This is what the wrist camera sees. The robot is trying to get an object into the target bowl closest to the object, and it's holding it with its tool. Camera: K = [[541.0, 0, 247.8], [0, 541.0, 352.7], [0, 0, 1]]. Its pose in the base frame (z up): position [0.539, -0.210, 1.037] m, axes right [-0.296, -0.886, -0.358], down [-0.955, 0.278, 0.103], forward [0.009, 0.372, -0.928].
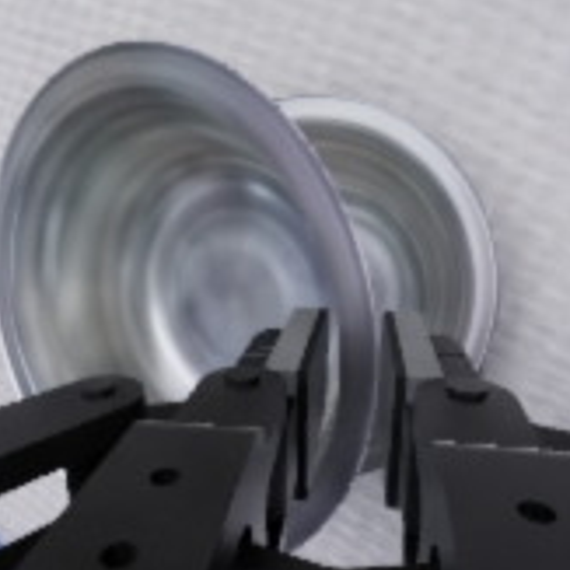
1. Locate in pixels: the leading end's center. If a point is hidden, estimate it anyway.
(238, 303)
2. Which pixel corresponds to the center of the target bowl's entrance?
(290, 295)
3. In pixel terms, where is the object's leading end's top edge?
(224, 189)
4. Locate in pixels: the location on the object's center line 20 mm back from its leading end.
(197, 315)
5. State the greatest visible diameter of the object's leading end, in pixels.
223
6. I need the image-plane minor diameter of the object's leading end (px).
174
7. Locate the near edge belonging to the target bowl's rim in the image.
(475, 289)
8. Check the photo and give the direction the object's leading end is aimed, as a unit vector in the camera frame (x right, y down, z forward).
[0.59, -0.24, 0.77]
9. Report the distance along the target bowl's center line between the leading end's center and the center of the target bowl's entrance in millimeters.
Unclear at this size: roughly 16 to 36 mm. A closer look would settle it.
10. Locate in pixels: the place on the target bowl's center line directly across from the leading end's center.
(272, 295)
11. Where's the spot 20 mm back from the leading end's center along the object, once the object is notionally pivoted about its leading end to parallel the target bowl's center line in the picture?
(212, 305)
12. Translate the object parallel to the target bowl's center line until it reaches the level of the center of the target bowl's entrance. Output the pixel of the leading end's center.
(259, 302)
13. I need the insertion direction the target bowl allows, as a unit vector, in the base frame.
[0.00, 0.00, -1.00]
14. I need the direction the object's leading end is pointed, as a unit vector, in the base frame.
[0.06, -0.30, -0.95]
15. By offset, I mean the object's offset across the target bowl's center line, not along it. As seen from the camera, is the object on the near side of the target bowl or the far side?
far
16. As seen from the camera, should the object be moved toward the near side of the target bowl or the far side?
near
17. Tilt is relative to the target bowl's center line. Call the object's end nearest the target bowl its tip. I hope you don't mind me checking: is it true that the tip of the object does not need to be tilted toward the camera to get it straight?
Yes
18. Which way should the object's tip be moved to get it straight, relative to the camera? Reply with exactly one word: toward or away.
away
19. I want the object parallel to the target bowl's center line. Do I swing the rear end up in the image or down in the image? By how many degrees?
8 deg up
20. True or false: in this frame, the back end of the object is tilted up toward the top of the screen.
False
